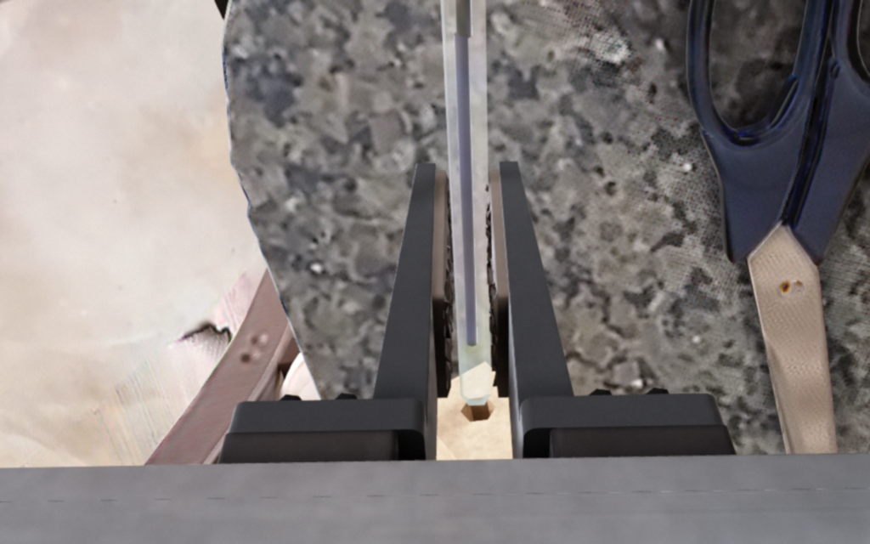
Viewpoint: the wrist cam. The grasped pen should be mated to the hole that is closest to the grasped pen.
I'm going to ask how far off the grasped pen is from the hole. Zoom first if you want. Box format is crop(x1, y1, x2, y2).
crop(400, 270, 570, 440)
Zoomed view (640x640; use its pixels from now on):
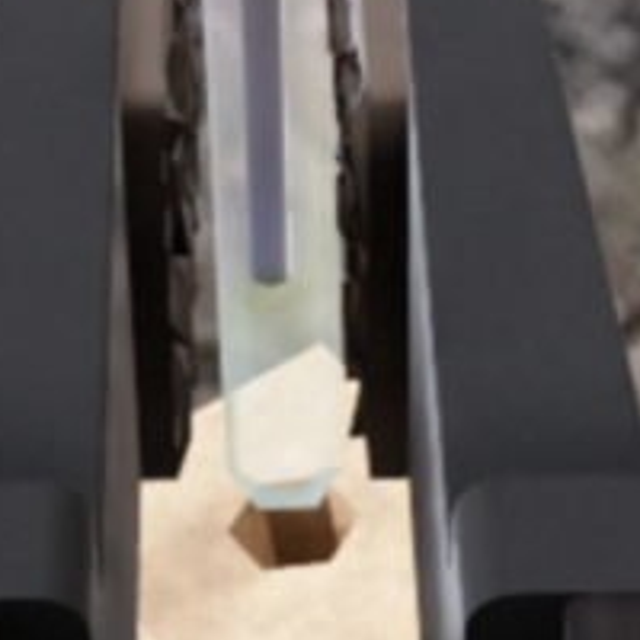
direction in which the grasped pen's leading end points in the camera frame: [0.05, 0.74, 0.67]
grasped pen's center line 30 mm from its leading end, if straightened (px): (215, 149)

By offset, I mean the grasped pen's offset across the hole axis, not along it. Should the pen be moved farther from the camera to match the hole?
No
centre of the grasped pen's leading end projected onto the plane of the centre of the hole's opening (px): (292, 507)

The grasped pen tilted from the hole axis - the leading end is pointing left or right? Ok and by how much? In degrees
left, 7°

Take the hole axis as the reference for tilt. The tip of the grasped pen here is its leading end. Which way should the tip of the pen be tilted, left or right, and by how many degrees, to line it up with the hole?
Right, 7 degrees
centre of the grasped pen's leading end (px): (284, 470)
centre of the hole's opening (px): (293, 522)

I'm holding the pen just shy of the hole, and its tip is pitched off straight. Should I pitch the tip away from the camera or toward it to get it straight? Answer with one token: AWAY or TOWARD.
TOWARD

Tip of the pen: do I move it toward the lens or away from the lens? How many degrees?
Toward the lens, 5°
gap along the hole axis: 0.0037 m
